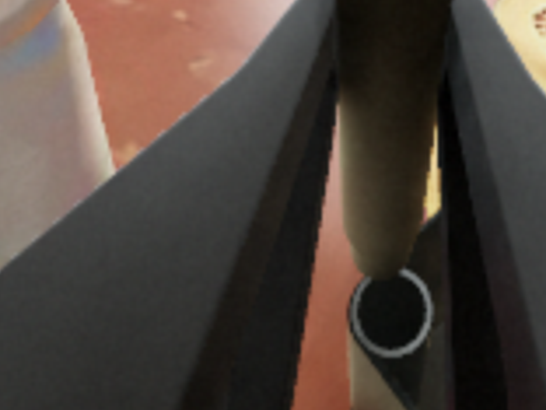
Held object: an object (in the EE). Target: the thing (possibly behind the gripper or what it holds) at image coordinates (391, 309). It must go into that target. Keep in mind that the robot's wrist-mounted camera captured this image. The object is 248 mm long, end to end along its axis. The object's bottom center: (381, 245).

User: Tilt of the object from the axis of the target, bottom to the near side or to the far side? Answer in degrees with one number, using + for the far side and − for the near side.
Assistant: 12
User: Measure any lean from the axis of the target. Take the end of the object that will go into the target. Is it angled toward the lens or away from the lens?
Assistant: Away from the lens
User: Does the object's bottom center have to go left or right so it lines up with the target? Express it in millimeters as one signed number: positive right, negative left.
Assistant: 3
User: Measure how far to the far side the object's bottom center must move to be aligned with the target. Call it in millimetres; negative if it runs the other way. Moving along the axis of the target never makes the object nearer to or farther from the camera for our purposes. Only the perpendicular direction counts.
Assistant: -9
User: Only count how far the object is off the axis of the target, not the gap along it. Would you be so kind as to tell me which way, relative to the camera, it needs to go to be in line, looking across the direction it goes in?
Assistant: Toward the camera
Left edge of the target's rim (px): (358, 307)
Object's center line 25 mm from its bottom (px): (383, 197)
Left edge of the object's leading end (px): (350, 243)
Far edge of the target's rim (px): (393, 274)
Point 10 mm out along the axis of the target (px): (393, 282)
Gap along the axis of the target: 6 mm
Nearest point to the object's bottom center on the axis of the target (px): (393, 292)
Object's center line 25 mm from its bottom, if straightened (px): (385, 171)
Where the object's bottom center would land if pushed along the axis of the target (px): (379, 262)
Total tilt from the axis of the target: 12°
